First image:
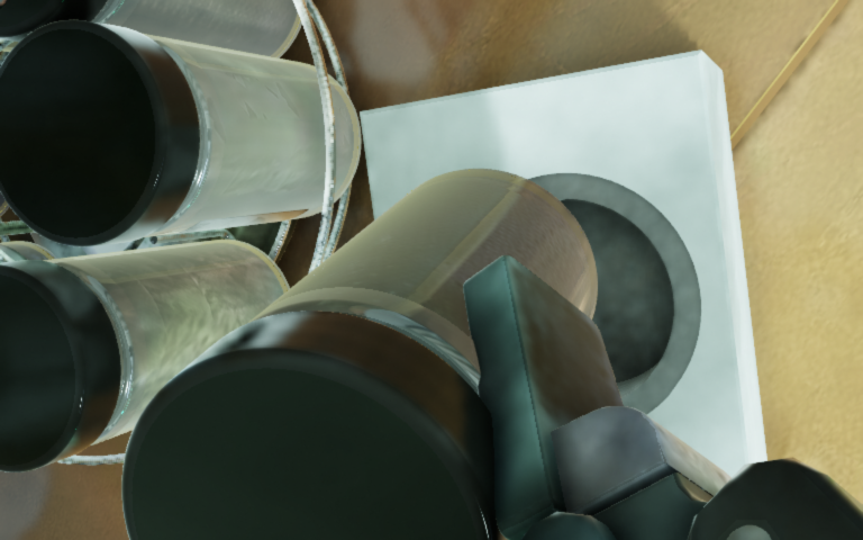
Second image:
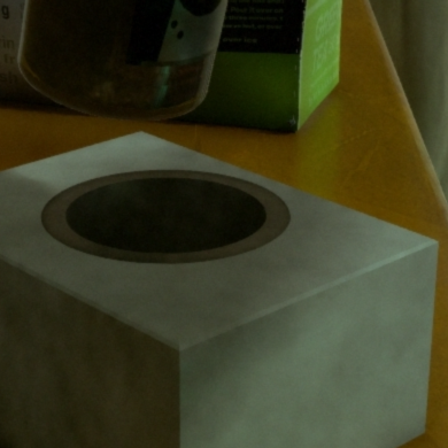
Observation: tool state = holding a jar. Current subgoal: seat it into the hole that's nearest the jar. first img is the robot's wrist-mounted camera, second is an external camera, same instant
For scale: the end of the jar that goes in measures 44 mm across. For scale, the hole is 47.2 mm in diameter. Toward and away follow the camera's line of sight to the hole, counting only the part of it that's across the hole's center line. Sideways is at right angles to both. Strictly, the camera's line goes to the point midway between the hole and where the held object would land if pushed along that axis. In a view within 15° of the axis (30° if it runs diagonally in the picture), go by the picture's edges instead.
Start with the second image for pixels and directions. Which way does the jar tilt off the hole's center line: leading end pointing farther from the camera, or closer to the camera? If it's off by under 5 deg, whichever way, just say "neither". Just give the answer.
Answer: farther

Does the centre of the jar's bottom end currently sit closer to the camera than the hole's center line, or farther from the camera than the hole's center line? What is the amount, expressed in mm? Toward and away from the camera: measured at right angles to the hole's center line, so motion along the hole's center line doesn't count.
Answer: farther, 4 mm

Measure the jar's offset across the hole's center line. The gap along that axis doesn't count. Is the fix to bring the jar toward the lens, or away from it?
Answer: Toward the lens, 4 mm.

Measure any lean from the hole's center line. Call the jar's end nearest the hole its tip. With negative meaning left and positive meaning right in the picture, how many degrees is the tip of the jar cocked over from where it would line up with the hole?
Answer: -11°

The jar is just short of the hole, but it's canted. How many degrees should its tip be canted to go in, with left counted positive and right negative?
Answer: -11°
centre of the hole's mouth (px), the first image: (565, 306)
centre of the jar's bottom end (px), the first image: (485, 276)
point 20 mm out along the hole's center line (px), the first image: (542, 319)
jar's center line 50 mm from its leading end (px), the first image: (408, 385)
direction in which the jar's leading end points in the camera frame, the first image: [0.28, -0.31, 0.91]
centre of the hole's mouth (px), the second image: (166, 213)
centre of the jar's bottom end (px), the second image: (111, 79)
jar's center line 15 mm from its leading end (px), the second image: (122, 19)
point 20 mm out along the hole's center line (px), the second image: (165, 132)
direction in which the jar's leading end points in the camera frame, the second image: [-0.19, 0.85, 0.49]
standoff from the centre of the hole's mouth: 32 mm
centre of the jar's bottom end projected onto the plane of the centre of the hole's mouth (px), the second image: (114, 207)
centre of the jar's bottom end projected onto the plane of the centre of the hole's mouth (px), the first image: (529, 261)

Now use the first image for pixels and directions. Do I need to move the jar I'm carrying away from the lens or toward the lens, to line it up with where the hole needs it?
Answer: I need to move it toward the lens.

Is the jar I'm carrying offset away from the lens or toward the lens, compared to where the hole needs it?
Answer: It's offset away from the lens.

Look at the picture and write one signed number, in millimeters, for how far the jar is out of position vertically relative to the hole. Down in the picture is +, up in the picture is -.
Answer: -12 mm
